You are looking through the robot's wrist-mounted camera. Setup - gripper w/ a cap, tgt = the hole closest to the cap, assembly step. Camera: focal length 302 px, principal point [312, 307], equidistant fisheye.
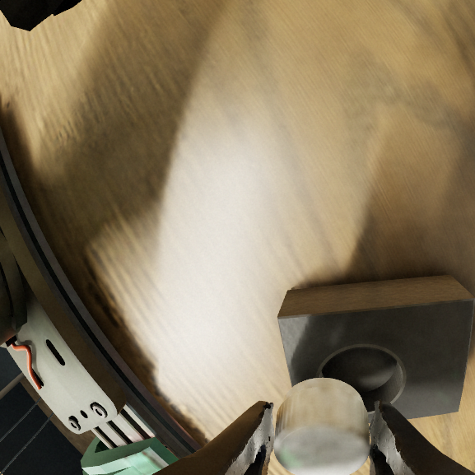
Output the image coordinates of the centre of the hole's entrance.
[361, 382]

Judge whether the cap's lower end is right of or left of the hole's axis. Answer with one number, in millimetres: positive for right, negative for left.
-14

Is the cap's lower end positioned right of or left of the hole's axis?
left

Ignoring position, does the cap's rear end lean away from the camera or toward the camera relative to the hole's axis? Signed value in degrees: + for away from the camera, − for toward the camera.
-0.9

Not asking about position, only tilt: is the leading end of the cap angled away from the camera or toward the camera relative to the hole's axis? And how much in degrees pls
away, 0.9 degrees

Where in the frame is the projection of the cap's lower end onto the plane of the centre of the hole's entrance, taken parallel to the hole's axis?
[323, 391]

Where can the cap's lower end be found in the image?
[322, 409]

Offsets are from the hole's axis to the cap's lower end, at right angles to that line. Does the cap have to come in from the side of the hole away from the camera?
Yes

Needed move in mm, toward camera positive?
4 mm

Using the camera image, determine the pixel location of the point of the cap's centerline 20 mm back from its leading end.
[321, 452]

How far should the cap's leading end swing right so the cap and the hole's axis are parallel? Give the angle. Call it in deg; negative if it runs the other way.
+1.4

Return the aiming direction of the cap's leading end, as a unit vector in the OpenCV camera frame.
[0.04, -0.39, 0.92]

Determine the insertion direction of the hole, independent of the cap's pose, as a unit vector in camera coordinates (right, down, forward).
[0.06, -0.41, 0.91]

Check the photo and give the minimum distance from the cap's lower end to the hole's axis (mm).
15 mm
